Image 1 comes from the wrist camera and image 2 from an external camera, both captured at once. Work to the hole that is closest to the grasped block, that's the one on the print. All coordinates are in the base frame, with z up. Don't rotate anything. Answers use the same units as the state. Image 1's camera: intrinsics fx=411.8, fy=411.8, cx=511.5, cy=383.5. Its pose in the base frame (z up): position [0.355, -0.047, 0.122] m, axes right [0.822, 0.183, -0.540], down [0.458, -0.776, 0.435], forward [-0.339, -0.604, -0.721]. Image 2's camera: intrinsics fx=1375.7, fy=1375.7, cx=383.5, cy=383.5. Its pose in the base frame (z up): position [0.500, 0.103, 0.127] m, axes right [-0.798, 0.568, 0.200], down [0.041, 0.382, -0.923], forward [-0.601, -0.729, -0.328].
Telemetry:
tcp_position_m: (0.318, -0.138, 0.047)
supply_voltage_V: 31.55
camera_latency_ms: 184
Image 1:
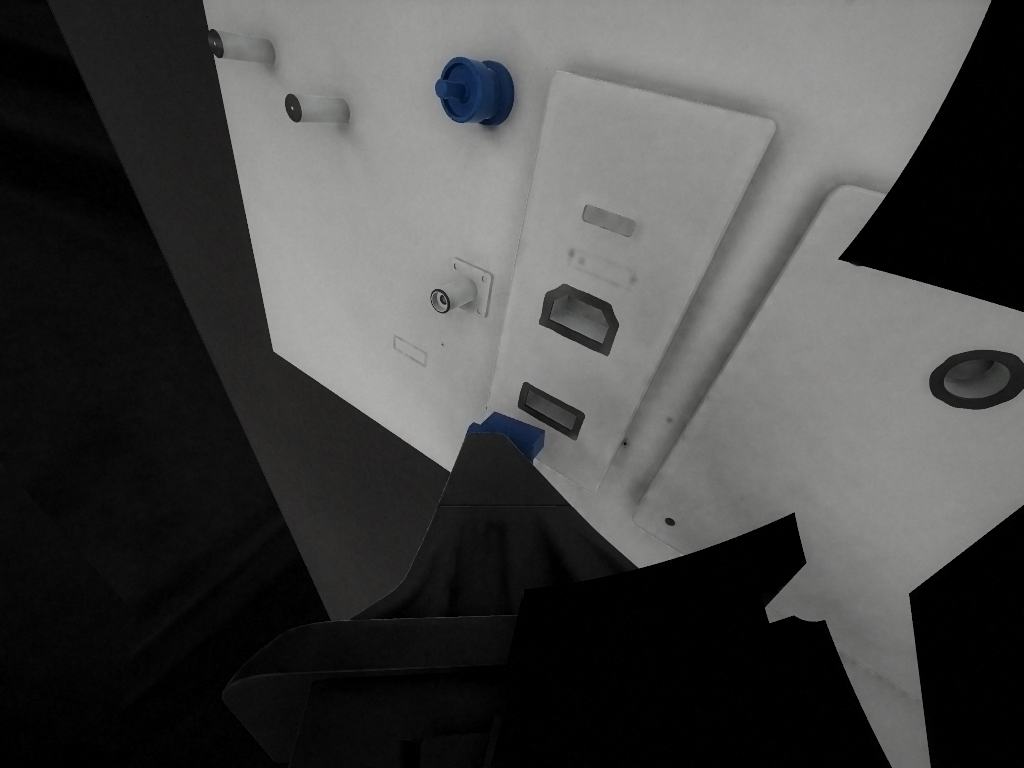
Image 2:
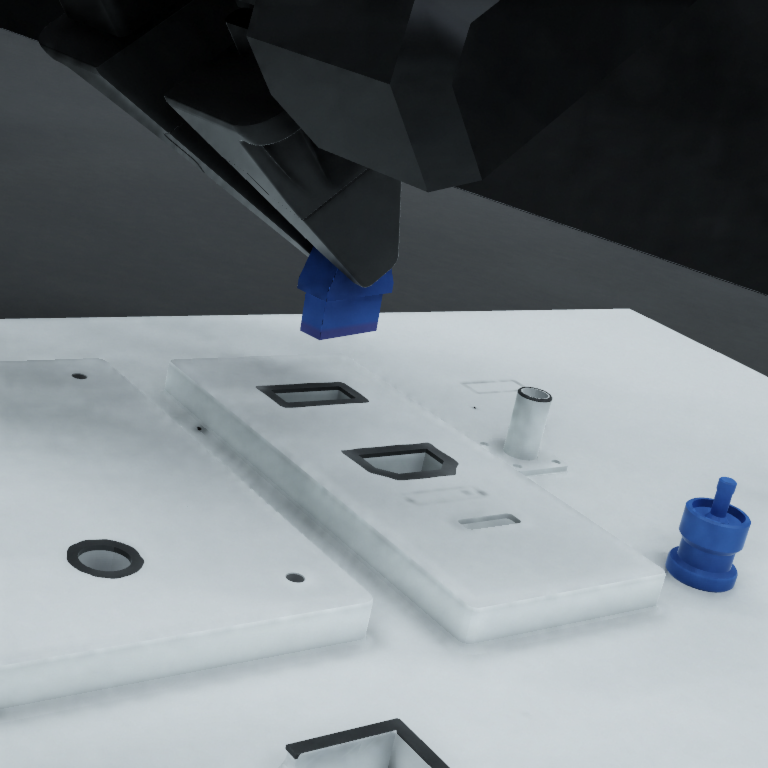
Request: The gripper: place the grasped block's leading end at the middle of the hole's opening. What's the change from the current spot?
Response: (0.003, -0.001, -0.016)
